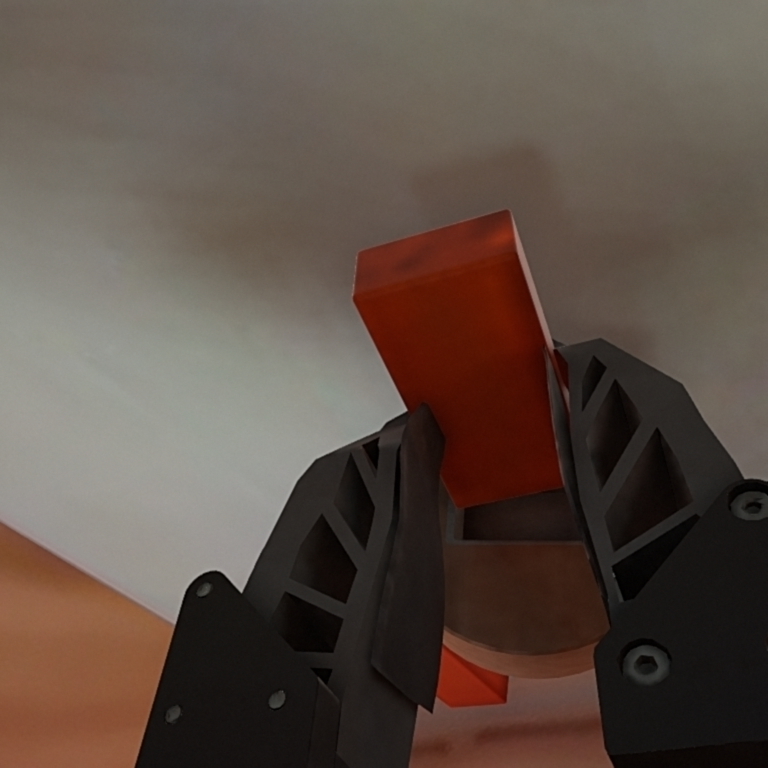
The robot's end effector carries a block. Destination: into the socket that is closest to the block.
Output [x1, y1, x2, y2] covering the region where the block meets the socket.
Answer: [298, 230, 768, 700]
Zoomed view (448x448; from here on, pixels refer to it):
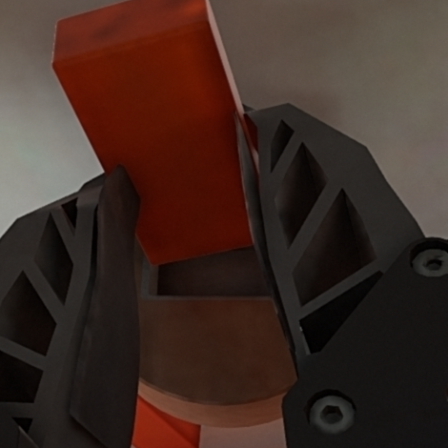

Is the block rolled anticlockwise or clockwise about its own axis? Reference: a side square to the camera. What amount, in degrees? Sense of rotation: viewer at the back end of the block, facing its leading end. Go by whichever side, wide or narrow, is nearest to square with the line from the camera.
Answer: 10° clockwise

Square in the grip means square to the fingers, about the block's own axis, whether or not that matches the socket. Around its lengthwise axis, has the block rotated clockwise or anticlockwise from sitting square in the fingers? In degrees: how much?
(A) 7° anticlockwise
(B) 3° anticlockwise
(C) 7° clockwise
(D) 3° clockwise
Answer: B

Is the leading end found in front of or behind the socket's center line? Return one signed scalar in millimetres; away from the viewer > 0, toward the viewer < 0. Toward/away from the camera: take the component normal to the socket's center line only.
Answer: 5.9

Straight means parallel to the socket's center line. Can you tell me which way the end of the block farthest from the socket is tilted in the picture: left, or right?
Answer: Left

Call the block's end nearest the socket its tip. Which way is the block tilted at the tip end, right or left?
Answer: Right

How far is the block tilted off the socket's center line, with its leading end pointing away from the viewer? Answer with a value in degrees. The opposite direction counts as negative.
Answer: -15

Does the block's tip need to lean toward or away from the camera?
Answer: It needs to lean away from the camera.

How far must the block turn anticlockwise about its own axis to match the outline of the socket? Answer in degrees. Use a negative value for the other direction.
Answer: -9

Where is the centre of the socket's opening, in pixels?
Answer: (217, 261)

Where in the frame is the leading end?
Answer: (211, 230)

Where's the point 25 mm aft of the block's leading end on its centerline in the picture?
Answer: (181, 152)

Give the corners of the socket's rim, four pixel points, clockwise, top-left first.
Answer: (152, 226), (285, 226), (287, 298), (147, 295)

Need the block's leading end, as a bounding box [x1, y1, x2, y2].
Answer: [149, 192, 280, 270]

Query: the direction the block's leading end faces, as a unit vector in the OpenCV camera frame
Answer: [0.35, 0.71, 0.62]

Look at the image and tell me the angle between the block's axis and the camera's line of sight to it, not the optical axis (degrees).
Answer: 43

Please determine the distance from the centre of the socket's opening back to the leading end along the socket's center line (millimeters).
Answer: 3.7

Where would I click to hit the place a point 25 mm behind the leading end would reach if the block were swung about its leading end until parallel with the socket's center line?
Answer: (200, 173)

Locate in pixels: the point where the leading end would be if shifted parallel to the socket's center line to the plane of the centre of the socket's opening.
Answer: (213, 237)
